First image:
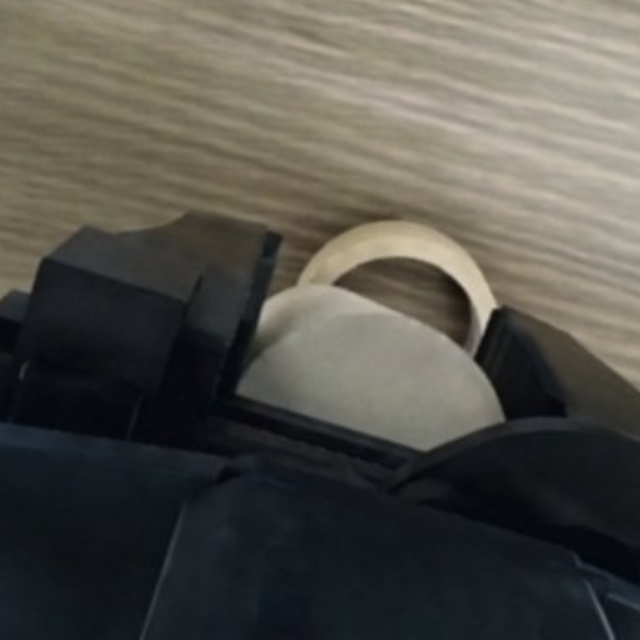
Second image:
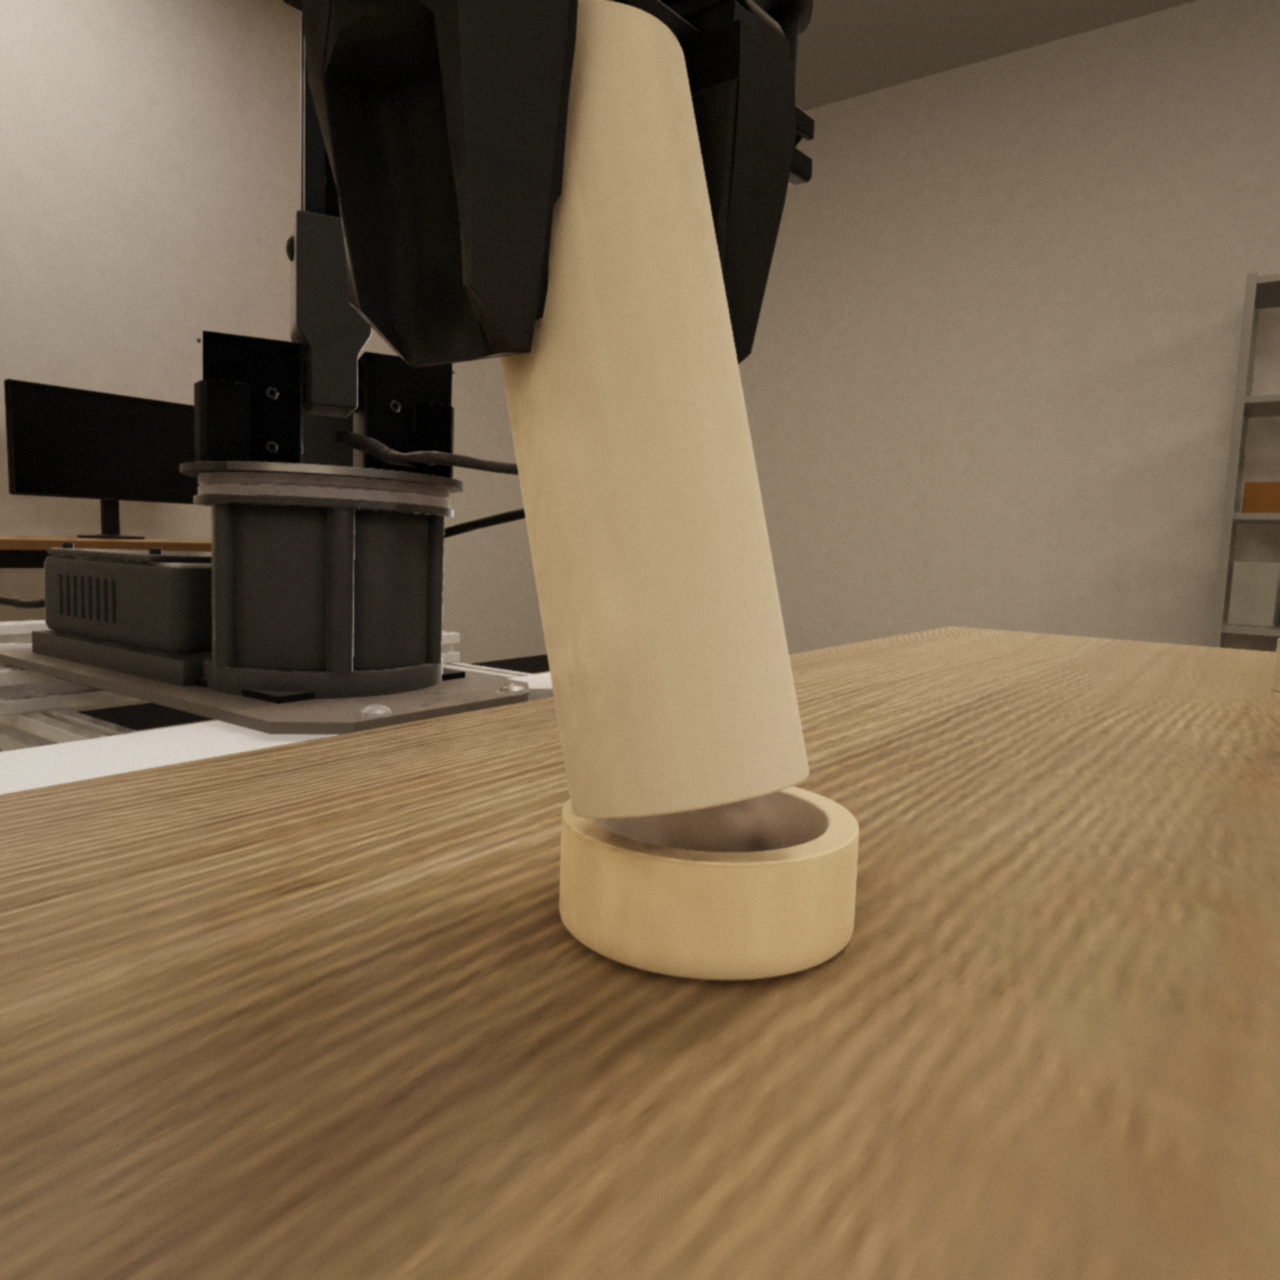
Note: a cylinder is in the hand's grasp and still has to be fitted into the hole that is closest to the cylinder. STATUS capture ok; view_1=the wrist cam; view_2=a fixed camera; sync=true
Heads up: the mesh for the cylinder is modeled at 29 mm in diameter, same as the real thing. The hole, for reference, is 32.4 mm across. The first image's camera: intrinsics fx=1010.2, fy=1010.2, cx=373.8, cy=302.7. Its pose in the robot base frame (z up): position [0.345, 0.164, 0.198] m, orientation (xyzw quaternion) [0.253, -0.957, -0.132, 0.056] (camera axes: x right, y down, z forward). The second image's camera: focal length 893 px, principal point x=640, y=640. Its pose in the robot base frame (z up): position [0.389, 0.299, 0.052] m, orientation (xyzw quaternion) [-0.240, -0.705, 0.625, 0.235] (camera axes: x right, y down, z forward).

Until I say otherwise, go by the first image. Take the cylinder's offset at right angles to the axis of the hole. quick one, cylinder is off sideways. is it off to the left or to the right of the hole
to the left
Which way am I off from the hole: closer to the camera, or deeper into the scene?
Deeper into the scene.
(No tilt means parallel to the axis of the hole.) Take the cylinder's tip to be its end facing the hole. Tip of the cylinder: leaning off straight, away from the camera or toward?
Away
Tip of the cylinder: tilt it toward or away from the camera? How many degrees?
Toward, 13°
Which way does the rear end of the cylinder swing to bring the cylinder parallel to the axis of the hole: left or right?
left
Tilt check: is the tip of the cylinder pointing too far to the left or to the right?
left
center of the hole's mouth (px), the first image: x=395, y=340
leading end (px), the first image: x=315, y=362
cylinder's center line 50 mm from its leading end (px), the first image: x=335, y=401
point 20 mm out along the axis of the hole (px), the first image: x=402, y=377
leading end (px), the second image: x=690, y=792
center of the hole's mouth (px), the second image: x=708, y=810
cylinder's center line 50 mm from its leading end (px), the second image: x=623, y=393
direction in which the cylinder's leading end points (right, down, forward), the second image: [0.16, 0.99, -0.04]
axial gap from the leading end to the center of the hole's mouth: 0.0067 m
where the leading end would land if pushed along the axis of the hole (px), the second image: x=688, y=845
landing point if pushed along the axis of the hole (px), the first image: x=316, y=350
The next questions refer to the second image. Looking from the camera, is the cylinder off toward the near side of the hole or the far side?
Near side
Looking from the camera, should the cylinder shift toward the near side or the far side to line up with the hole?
Far side
